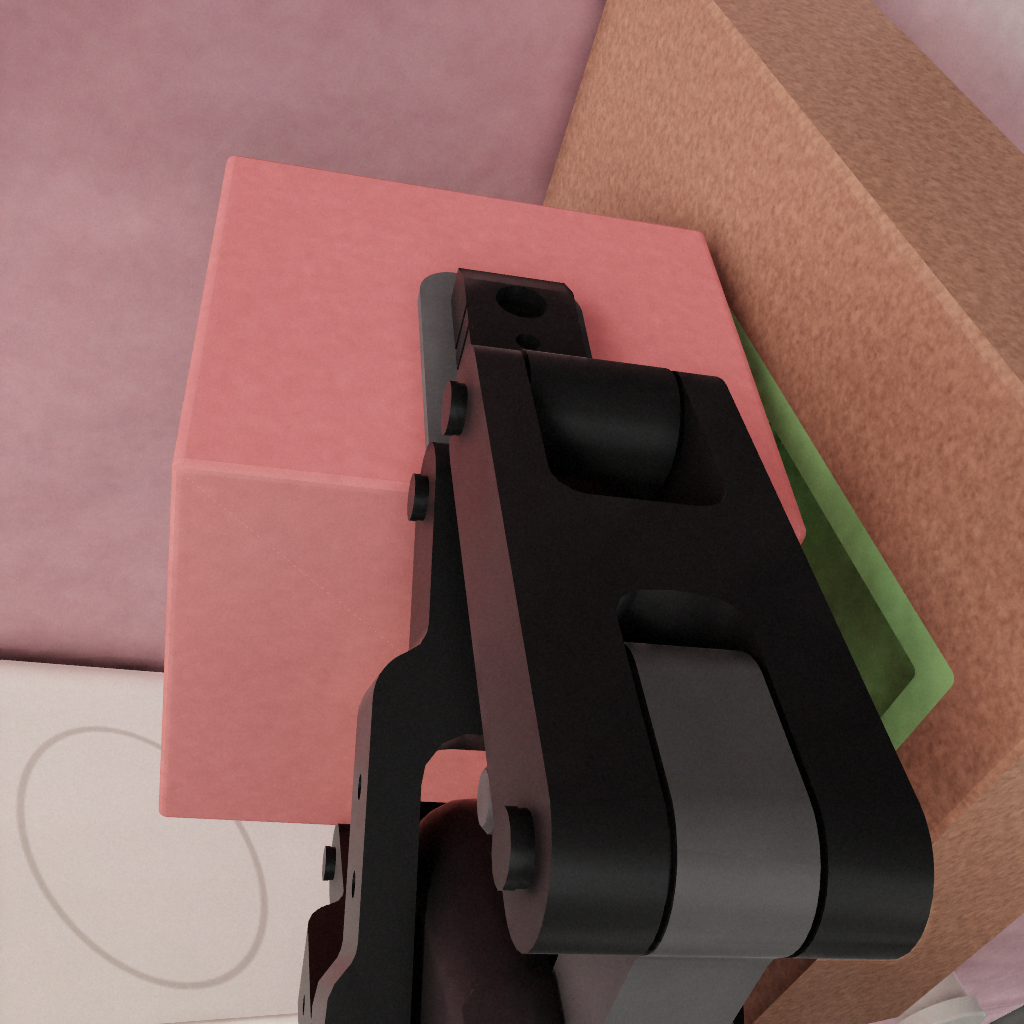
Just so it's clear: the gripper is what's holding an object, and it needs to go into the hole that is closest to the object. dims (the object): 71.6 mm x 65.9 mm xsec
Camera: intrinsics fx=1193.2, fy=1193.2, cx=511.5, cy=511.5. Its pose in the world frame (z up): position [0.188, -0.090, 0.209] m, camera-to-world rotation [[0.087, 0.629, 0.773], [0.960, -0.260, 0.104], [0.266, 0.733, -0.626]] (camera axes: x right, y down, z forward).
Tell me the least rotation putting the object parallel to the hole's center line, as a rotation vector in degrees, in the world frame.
[-11, 4, -2]

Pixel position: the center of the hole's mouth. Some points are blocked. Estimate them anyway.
[713, 636]

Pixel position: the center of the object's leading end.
[669, 537]

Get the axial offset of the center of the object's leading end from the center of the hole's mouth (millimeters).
10 mm

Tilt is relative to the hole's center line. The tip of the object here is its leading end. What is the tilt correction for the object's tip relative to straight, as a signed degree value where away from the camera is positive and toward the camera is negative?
+8°

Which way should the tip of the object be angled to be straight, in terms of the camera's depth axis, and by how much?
Away from the camera, 8°

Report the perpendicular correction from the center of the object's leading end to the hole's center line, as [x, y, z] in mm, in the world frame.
[13.3, -4.9, 9.6]

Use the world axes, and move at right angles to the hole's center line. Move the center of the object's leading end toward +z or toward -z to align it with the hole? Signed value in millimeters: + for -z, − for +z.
-10

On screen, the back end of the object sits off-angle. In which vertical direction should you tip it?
Down

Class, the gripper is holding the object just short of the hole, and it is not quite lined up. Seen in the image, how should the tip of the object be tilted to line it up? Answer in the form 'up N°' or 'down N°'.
up 8°

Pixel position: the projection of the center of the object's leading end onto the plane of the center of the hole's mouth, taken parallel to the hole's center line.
[723, 535]

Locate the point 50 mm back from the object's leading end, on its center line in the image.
[352, 504]

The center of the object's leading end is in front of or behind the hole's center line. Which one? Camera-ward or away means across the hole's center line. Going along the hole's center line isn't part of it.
In front

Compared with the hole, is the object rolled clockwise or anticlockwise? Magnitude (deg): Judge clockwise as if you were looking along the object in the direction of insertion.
Anticlockwise, 1°
